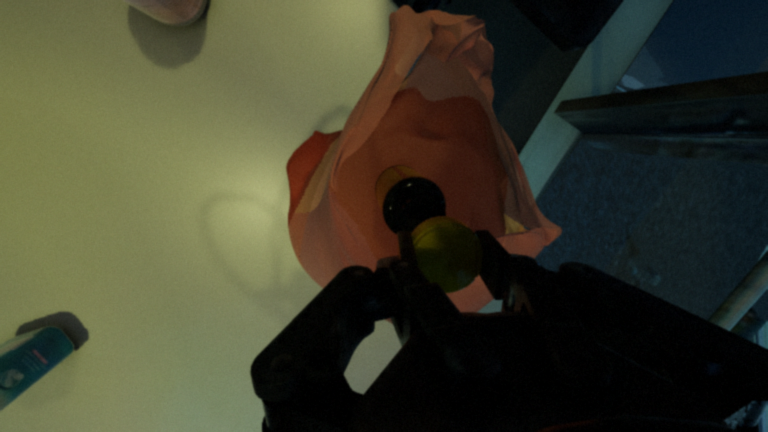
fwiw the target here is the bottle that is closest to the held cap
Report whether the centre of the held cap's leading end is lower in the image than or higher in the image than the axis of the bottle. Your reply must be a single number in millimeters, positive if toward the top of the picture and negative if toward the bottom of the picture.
-7
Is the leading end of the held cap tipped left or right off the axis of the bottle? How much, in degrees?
right, 5°
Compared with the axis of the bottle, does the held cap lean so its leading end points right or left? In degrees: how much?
right, 5°
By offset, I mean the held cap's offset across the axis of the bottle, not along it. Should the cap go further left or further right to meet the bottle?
left
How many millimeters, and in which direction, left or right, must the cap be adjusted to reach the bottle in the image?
2 mm, left
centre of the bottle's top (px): [423, 219]
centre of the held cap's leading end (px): [441, 248]
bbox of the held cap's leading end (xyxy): [406, 216, 475, 278]
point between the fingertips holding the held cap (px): [440, 245]
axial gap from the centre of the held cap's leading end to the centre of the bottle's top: 35 mm
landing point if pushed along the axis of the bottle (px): [426, 228]
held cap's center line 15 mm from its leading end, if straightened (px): [449, 259]
